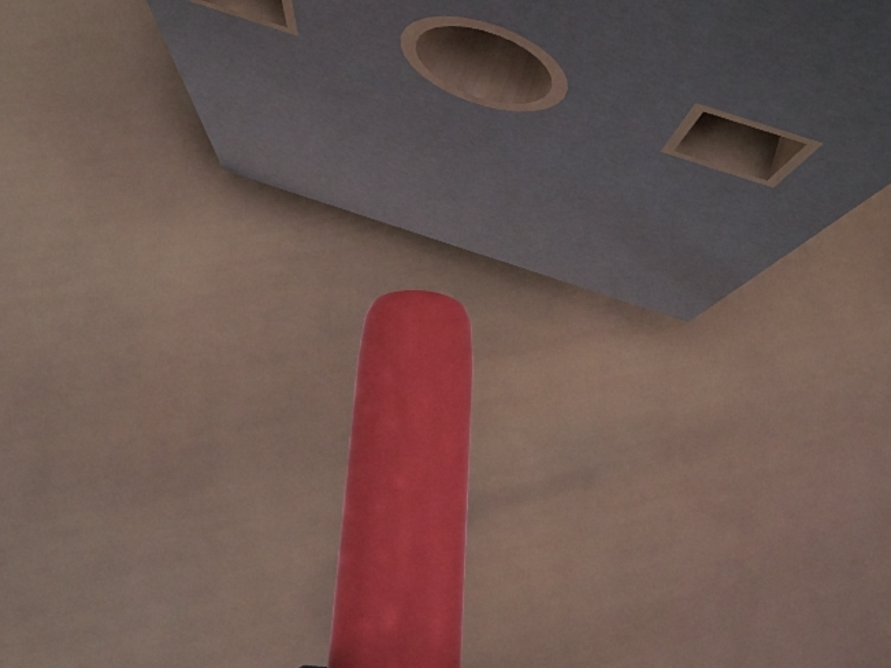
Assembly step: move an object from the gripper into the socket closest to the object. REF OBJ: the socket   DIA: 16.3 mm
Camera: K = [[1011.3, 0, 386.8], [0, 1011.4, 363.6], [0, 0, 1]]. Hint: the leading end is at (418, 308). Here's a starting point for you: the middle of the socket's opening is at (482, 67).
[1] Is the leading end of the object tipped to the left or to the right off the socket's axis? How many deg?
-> Left, 14°
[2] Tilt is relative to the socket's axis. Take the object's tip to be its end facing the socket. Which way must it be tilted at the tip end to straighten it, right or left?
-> right
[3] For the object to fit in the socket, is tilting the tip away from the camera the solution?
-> No
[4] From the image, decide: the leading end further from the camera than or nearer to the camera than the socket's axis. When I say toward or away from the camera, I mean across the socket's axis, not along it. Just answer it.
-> Further
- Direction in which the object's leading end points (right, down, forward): [0.07, -0.94, 0.34]
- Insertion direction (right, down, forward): [0.32, -0.93, 0.15]
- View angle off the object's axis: 67°
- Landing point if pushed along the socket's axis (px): (492, 93)
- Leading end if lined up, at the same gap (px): (405, 291)
